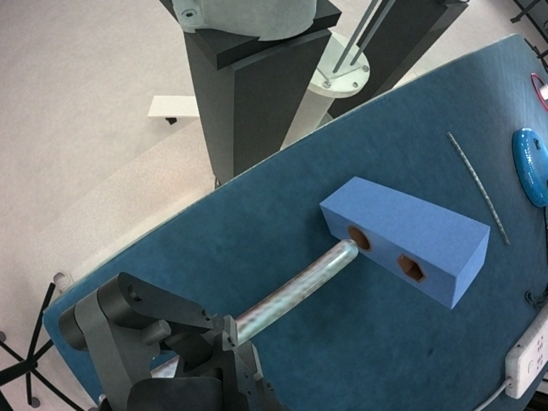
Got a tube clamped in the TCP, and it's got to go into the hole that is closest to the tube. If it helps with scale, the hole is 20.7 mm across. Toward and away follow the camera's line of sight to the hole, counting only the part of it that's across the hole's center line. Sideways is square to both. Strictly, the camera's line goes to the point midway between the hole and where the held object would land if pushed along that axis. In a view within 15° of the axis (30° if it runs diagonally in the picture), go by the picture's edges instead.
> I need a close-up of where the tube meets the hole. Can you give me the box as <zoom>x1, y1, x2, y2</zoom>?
<zoom>290, 210, 390, 310</zoom>
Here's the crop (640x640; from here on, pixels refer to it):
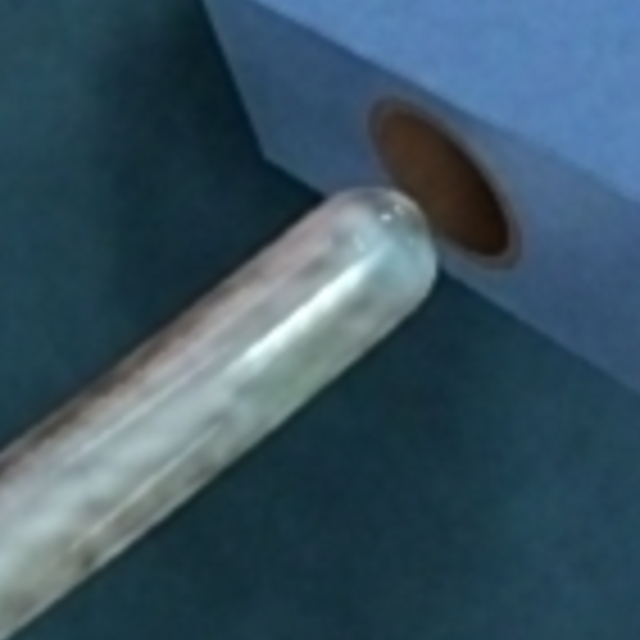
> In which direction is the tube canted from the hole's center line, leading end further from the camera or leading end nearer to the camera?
further
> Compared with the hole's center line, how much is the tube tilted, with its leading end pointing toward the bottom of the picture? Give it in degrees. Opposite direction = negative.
1.3
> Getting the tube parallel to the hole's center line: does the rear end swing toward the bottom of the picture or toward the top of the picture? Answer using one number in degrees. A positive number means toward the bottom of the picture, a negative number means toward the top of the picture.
1.3
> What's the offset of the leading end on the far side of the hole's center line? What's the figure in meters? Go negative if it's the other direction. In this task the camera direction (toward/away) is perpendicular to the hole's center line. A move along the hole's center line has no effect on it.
-0.0030
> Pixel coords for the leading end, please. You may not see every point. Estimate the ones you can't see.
(415, 216)
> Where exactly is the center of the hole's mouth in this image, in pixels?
(443, 185)
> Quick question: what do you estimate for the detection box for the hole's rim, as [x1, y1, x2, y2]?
[380, 111, 509, 257]
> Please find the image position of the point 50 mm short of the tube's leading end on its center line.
(63, 499)
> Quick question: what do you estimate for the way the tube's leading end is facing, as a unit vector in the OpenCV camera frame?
[0.80, -0.52, 0.29]
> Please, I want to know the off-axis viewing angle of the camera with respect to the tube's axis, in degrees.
63.8°
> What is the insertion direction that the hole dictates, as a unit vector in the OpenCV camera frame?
[0.79, -0.57, 0.23]
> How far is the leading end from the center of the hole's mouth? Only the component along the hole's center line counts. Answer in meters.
0.0062 m
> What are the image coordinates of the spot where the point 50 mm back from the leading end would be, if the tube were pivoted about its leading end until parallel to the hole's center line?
(65, 511)
